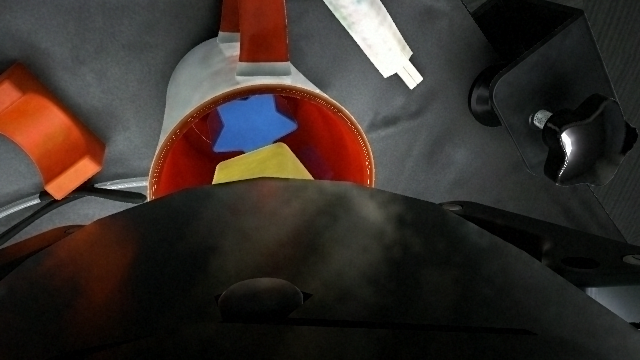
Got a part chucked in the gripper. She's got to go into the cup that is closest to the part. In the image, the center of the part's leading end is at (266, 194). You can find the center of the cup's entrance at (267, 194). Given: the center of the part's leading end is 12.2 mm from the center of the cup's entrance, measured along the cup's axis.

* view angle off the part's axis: 22 degrees
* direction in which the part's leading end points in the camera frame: [-0.09, -0.35, 0.93]
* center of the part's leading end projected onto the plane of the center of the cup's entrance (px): (261, 179)
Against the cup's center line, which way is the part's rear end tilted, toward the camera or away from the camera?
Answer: toward
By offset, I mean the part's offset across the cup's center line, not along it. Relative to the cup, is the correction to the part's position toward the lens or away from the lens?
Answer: Away from the lens
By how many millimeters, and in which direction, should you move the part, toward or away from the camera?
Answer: 7.2 mm away from the camera
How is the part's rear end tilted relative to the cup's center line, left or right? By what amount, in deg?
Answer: left, 7 degrees
